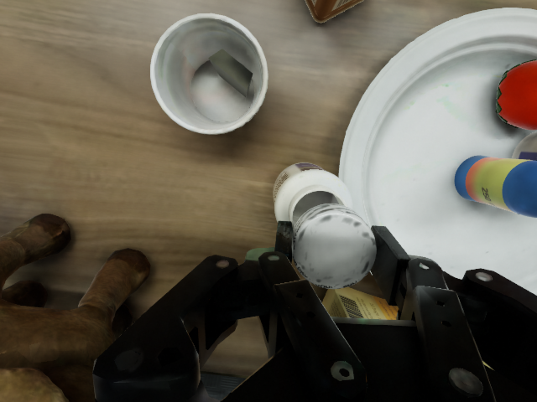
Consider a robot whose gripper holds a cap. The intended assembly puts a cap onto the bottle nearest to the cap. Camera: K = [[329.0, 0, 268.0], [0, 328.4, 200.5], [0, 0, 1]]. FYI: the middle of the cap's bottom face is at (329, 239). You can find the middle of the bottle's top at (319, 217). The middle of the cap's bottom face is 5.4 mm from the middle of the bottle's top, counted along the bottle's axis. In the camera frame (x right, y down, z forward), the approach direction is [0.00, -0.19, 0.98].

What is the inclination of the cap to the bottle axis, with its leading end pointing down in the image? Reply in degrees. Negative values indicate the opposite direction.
-2
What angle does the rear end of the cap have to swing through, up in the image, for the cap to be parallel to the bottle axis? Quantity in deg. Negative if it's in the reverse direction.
2
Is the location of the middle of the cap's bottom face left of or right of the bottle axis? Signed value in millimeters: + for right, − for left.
4.5
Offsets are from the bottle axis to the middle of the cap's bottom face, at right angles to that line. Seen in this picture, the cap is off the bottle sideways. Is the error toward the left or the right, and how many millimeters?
Toward the right, 4.5 mm
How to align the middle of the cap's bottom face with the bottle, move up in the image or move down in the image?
Up
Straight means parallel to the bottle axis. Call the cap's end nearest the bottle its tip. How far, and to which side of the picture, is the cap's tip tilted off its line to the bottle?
3° to the right
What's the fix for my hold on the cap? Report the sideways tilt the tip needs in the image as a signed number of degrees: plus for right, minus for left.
-3°
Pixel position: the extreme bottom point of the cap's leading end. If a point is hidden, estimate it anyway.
(328, 273)
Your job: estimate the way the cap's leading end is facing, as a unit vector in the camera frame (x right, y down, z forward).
[0.05, -0.23, 0.97]
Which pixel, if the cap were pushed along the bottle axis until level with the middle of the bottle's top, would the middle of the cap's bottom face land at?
(327, 236)
